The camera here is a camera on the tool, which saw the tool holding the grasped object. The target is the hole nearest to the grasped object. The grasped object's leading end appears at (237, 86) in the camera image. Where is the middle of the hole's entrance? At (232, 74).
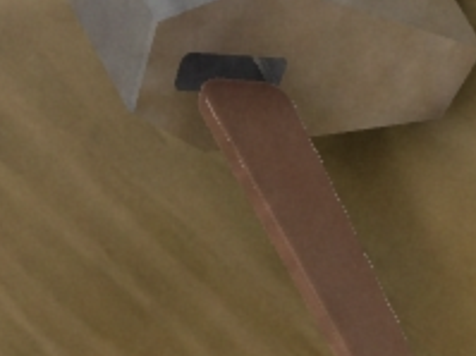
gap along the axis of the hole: 3 mm
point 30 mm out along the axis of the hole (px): (349, 278)
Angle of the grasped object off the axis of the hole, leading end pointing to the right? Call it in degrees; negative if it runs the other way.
2
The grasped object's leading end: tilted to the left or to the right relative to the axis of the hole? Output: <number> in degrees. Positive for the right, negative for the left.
2
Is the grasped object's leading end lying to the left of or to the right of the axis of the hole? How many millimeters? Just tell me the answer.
0 mm
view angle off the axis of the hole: 52 degrees
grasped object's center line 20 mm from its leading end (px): (308, 225)
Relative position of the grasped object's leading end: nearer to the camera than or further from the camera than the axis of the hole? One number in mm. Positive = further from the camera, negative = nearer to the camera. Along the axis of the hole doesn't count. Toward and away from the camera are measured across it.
-2
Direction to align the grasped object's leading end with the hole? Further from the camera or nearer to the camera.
further
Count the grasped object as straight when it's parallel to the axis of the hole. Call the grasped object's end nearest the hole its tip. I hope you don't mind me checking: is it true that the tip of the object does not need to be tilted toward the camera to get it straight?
No
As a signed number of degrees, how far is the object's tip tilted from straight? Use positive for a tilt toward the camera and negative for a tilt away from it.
-2°
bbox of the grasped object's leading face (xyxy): [191, 73, 280, 98]
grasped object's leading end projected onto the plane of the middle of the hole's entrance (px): (226, 67)
